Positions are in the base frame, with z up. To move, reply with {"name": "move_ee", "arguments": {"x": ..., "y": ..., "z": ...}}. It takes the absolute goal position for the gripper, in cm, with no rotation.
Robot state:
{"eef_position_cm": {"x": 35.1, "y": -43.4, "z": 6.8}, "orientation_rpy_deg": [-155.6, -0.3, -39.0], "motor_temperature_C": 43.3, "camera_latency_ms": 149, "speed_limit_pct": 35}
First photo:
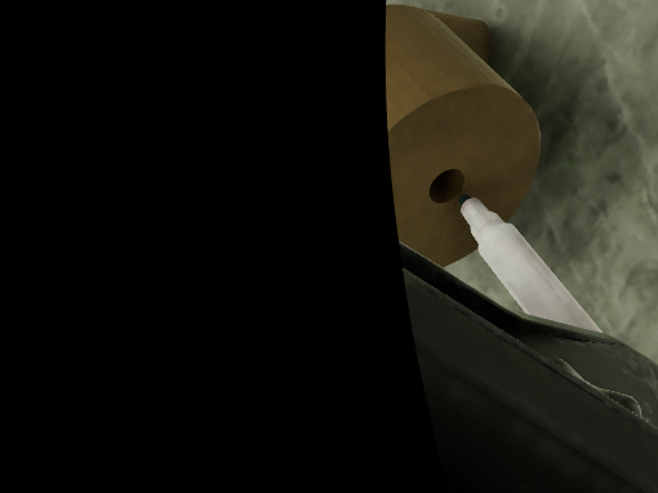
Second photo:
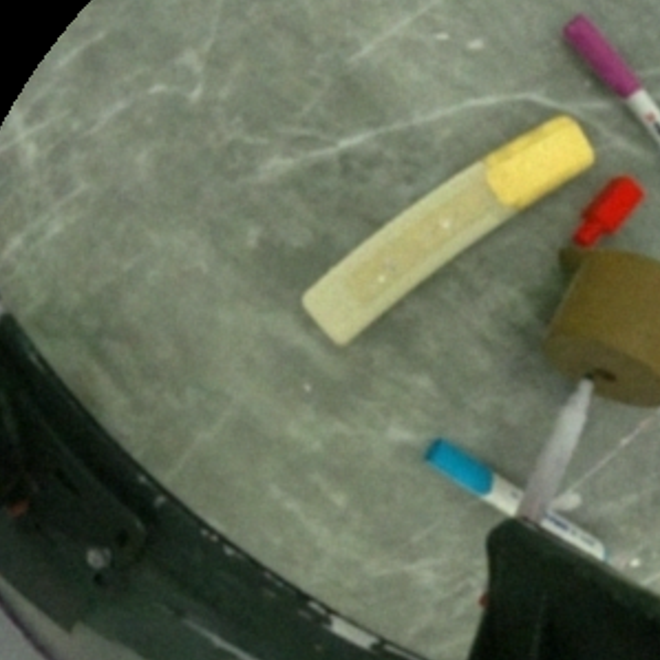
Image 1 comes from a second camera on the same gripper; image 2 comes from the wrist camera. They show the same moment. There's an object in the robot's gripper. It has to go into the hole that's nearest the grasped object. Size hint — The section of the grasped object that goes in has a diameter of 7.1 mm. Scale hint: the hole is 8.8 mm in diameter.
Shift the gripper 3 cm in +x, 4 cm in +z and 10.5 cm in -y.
{"name": "move_ee", "arguments": {"x": 38.1, "y": -53.9, "z": 10.8}}
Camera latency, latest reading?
149 ms
